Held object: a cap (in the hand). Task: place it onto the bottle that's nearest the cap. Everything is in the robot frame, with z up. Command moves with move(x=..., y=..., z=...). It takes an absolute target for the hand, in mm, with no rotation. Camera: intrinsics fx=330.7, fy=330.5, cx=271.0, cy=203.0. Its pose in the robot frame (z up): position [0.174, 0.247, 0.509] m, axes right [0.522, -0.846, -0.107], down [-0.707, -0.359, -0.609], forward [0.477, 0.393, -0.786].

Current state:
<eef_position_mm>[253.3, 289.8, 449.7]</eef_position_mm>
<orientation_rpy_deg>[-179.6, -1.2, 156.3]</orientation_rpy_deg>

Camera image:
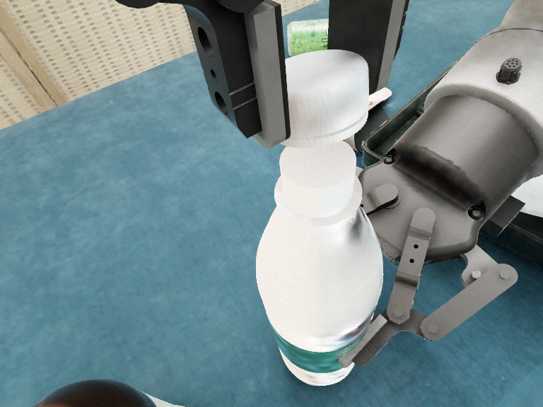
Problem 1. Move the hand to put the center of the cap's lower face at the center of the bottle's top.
move(x=245.5, y=285.6, z=441.1)
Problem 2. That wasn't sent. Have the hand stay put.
move(x=253.3, y=289.8, z=449.7)
